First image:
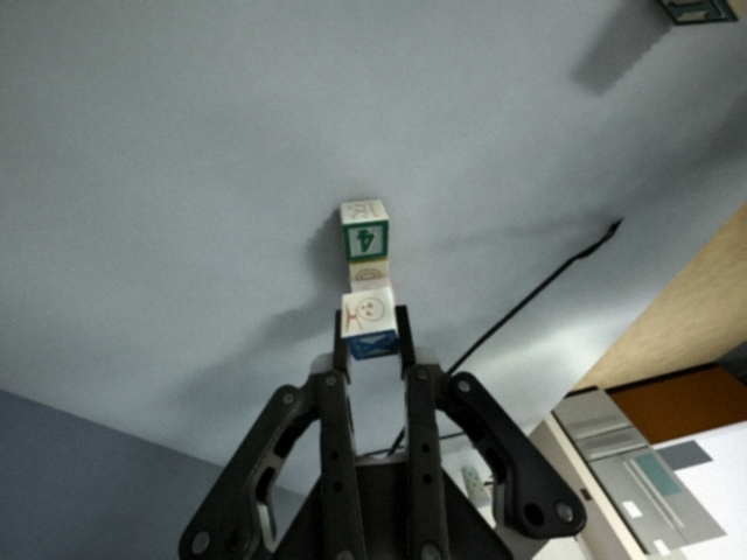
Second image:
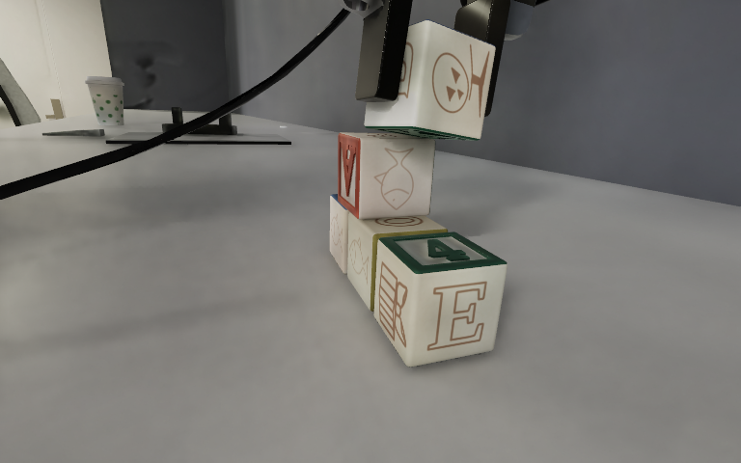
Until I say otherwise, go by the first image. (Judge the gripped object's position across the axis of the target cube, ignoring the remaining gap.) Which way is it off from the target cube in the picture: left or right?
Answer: Left
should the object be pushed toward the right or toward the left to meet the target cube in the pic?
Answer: toward the right
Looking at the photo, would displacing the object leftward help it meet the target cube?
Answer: No
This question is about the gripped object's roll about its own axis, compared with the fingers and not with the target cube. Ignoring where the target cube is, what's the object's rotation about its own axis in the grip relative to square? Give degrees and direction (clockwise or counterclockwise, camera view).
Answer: 11° counterclockwise
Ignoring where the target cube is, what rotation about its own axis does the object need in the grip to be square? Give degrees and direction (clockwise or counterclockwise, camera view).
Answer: 11° clockwise
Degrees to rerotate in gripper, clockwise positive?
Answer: +11°
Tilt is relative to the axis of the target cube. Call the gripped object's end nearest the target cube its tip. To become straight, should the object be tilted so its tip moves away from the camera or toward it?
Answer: It should be tilted so its tip moves away from the camera.
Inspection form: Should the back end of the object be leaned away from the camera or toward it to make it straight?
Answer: The back end should be leaned 4° toward the camera.
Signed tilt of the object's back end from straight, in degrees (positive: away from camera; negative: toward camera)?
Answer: +4°
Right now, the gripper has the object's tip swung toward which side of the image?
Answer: Right
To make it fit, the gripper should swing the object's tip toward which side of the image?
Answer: Left
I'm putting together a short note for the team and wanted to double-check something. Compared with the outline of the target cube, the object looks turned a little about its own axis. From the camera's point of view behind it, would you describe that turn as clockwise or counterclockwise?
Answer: Counterclockwise
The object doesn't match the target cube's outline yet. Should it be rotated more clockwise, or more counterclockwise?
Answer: It should be rotated more clockwise.
